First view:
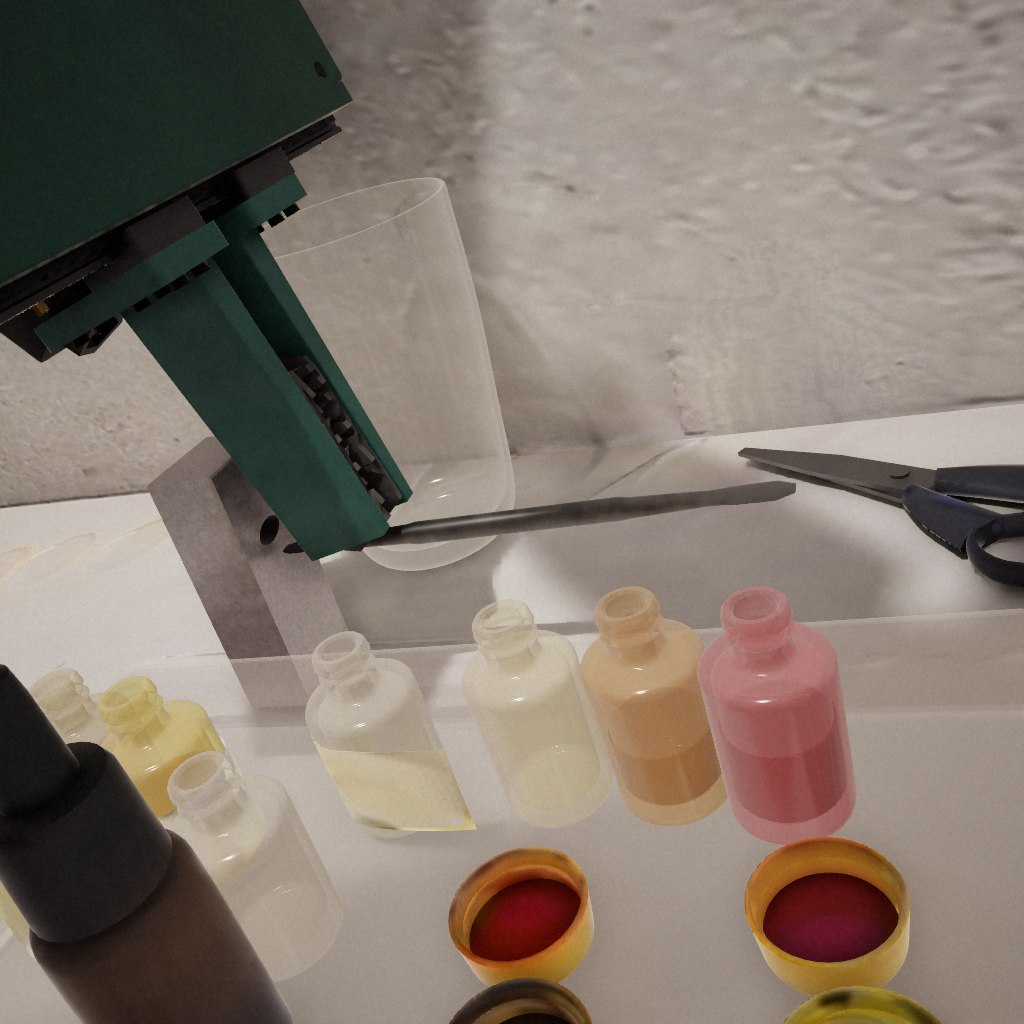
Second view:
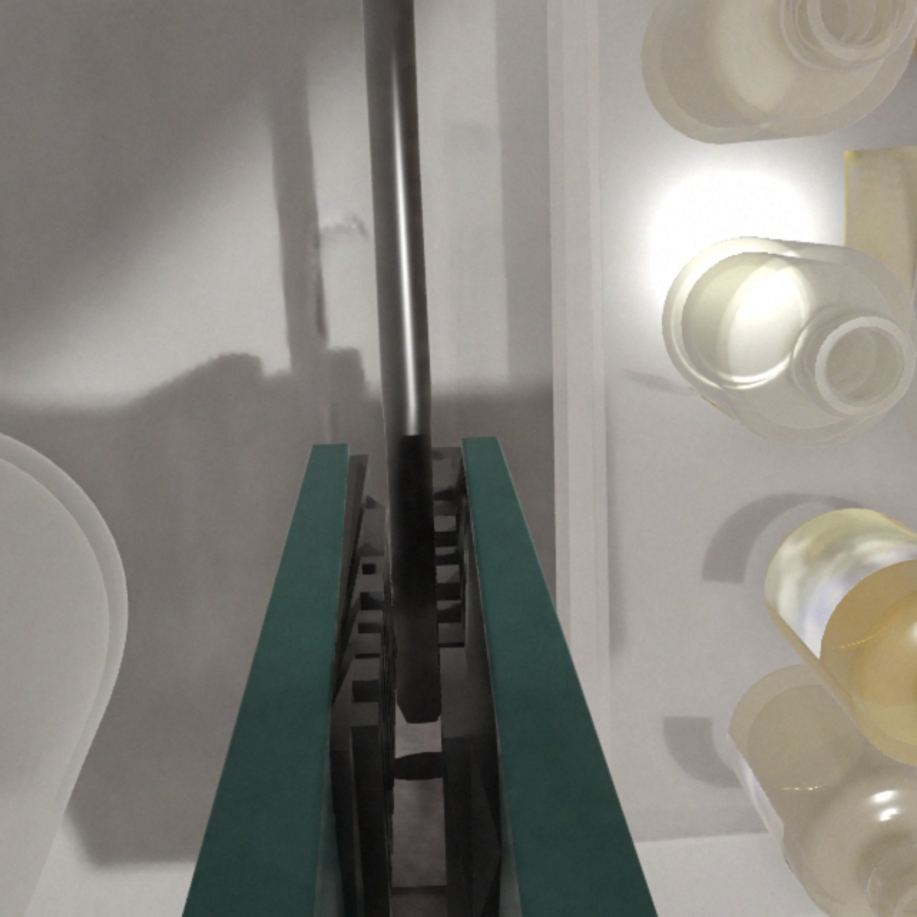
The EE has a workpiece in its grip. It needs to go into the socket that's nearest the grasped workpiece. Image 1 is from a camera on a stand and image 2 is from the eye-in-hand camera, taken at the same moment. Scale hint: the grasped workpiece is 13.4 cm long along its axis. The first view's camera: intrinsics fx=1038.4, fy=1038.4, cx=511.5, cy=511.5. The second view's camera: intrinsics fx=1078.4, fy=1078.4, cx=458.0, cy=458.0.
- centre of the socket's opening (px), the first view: (269, 530)
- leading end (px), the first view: (286, 548)
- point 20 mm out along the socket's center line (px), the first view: (333, 523)
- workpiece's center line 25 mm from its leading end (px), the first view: (365, 539)
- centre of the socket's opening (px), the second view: (425, 765)
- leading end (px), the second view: (422, 721)
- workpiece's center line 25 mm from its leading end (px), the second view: (413, 528)
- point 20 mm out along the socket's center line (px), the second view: (418, 606)
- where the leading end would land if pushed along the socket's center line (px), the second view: (423, 739)
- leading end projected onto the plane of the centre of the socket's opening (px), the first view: (278, 549)
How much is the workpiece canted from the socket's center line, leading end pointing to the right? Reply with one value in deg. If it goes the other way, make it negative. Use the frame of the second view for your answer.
-0.1
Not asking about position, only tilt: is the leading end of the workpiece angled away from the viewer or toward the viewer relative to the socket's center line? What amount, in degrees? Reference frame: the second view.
1.1 degrees away
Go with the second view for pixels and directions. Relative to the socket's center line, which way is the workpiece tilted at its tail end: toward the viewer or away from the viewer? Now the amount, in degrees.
1.1 degrees toward
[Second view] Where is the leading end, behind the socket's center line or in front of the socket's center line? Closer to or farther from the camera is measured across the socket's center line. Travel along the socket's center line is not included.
behind
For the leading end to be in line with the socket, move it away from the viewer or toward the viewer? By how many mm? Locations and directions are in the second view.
6.3 mm toward
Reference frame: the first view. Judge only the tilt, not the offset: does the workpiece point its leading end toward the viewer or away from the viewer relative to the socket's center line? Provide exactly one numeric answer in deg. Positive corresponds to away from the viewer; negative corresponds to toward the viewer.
0.6
